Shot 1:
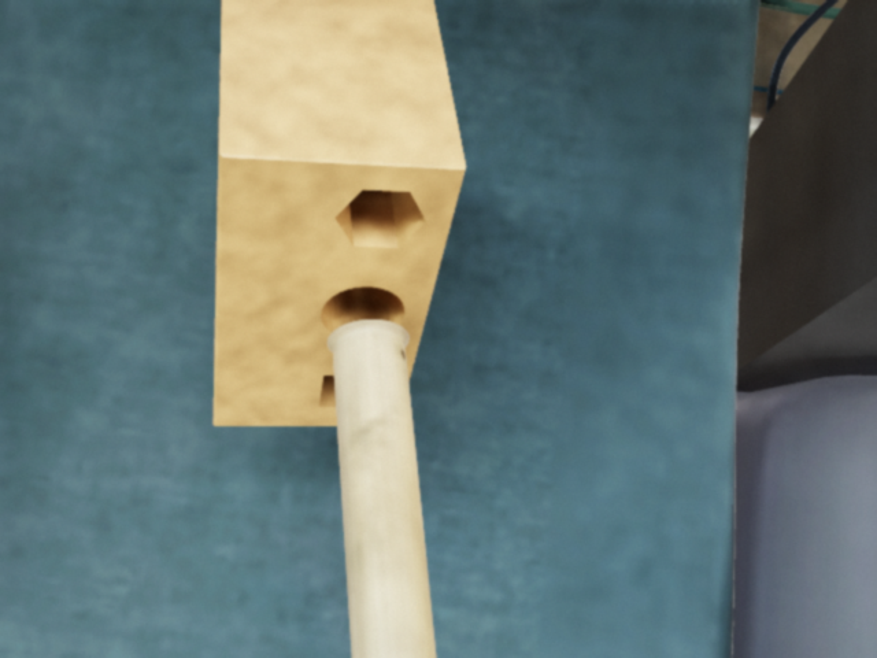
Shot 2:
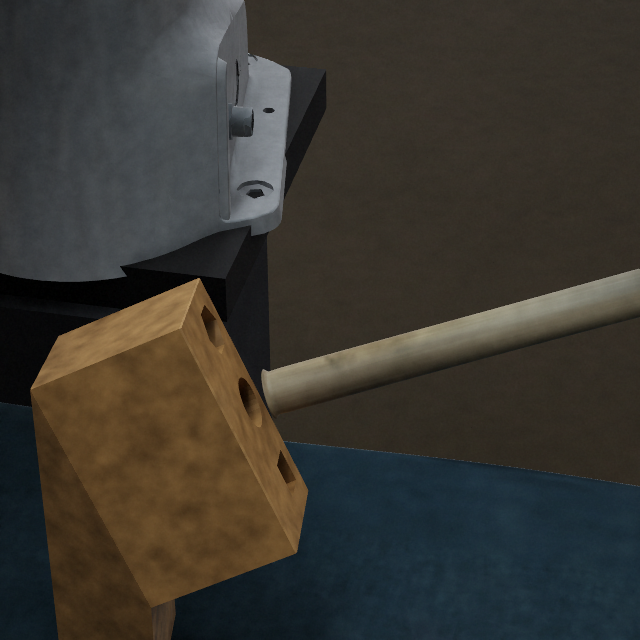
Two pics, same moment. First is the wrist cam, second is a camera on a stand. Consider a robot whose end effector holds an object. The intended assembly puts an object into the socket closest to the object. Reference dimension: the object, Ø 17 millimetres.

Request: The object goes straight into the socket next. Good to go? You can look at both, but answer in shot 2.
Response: Not yet. Swing the object's rear end 6 degrees up in the image and 3 degrees toward the camera, pivoting on its leading end. Move the object 0.6 mm toward the camera. Then slide it straight in.
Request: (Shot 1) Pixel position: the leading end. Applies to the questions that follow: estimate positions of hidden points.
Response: (368, 341)
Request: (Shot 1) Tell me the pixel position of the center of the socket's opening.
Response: (363, 314)
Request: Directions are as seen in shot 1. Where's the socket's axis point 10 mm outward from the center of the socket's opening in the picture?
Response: (366, 351)
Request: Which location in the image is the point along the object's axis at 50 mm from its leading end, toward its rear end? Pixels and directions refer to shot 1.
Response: (386, 574)
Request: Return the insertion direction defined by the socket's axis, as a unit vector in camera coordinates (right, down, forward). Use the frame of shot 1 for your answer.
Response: [-0.12, -0.78, 0.61]
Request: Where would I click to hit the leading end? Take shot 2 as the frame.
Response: (269, 394)
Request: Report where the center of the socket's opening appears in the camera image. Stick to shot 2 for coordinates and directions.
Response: (250, 402)
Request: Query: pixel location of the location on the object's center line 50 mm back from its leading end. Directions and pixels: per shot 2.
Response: (413, 355)
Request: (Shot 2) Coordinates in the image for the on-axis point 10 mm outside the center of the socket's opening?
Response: (277, 391)
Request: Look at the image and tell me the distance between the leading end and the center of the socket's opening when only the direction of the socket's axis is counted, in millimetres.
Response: 7.1 mm
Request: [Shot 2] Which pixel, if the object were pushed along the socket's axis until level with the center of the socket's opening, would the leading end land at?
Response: (250, 401)
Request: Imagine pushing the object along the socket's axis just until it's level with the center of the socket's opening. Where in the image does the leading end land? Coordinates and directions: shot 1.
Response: (365, 314)
